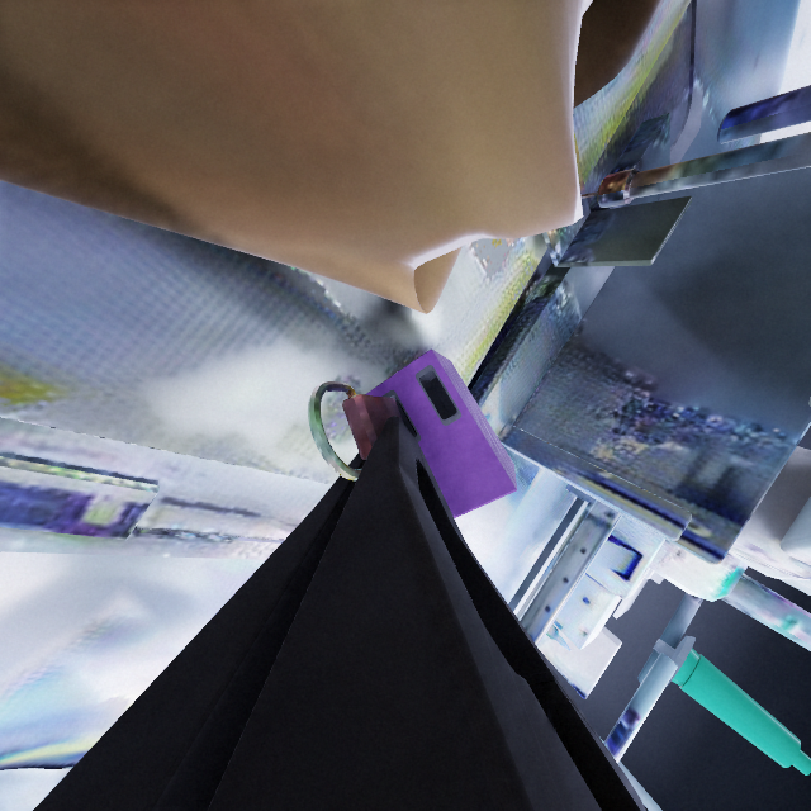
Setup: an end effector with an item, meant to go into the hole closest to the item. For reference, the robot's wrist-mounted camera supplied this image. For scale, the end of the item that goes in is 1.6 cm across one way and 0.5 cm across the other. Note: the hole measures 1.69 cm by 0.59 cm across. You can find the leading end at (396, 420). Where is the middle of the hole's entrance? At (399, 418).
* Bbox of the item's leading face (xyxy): [382, 396, 411, 444]
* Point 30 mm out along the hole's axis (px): (356, 428)
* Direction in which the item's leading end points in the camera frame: [0.29, 0.00, 0.96]
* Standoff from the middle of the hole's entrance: 2.7 mm
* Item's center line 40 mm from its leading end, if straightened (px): (325, 437)
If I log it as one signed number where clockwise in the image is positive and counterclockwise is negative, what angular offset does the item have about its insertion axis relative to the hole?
8°
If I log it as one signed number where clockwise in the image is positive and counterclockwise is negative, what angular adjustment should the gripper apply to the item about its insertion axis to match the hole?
-8°
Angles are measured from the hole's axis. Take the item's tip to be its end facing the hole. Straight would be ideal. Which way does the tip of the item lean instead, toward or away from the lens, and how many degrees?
Away from the lens, 4°
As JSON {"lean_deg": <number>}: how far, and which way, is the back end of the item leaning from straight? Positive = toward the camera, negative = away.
{"lean_deg": 4}
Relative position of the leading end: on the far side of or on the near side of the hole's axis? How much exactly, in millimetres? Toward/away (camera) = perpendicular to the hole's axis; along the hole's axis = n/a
Far side, 0.2 mm
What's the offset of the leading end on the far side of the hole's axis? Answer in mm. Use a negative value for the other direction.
0.2
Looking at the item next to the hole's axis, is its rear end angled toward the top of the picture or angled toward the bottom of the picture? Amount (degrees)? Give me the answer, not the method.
Up, 1 degree
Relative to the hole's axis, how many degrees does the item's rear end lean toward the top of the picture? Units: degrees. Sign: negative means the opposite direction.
1
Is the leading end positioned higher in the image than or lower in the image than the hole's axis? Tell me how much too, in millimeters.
Lower, 0.4 mm
